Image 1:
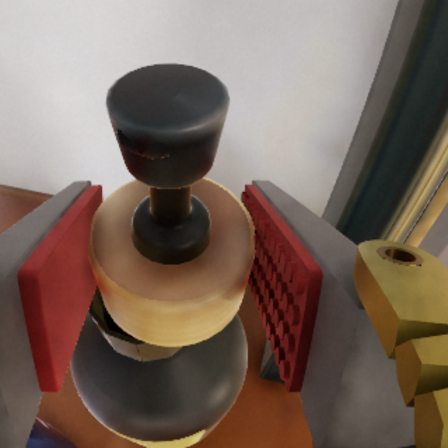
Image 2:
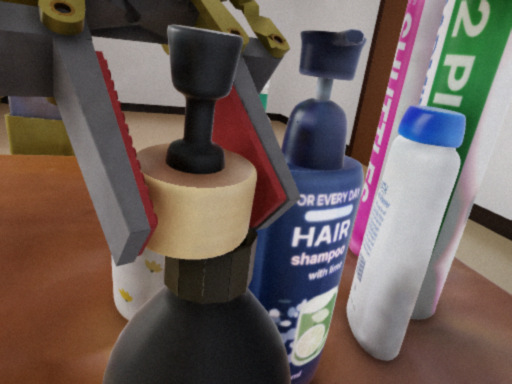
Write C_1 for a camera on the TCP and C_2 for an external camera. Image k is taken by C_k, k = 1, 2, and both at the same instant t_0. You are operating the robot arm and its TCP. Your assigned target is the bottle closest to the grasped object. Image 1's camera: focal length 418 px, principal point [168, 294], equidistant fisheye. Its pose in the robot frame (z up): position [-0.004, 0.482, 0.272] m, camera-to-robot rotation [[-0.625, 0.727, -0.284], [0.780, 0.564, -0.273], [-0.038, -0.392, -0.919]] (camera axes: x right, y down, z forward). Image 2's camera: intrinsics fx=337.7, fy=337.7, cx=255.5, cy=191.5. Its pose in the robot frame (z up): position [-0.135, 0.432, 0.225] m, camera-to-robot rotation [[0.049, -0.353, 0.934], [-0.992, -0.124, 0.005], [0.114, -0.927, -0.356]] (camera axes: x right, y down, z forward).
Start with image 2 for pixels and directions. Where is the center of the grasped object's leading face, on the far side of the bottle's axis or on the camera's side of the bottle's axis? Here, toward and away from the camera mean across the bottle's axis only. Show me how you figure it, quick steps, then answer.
Image 2: bottom at [190, 225], bottle at [211, 229]
Image 1: bottom at [172, 281], bottle at [142, 287]
Let g be the gap along the axis, d the offset away from image 2's camera, and s the offset to the right in image 2
s ≈ -7.1 mm
In image 2 it looks 1.0 mm out along the axis: 0.88 g + 0.47 d + 0.02 s = 1.0
In image 1 it looks -0.2 mm out along the axis: 0.42 g - 0.67 d + 0.61 s = -0.2
Solving: g = 3.4 mm, d = -4.0 mm
Answer: camera's side
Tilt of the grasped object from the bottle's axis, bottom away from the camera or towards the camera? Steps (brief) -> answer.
If it were straight, the grasped object would be seen about 63° from end-on
It's seen about 58° from end-on
Its tail end leans 63 - 58 = 5° towards the camera, so its bottom points away from the camera
Answer: away
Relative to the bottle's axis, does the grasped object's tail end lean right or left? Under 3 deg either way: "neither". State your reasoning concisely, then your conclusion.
Bottom at [190, 225]
50 mm back along its center line: [203, 63]
If it were straight, that would be at [198, 61]
The difference has a component of 5.6 px right
At about 3.82 px/mm, that's 5.6 / 3.82 = 1.5 mm
Its tail end leans asin(1.5 / 50) = 2° that way, so its bottom points left
Answer: neither
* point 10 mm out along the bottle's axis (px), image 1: [138, 271]
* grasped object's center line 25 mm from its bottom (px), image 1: [171, 222]
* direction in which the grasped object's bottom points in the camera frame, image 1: [0.02, 0.47, 0.88]
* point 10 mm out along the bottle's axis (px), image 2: [213, 203]
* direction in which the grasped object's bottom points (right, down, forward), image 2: [-0.15, 0.89, 0.43]
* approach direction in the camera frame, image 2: [-0.11, 0.93, 0.36]
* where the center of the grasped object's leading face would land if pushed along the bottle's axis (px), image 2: [190, 234]
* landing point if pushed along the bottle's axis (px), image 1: [173, 286]
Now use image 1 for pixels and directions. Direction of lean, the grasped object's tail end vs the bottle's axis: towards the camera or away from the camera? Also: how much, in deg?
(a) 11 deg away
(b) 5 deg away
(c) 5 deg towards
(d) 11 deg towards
b
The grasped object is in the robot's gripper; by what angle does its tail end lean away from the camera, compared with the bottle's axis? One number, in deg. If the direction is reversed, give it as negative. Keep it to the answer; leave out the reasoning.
+5
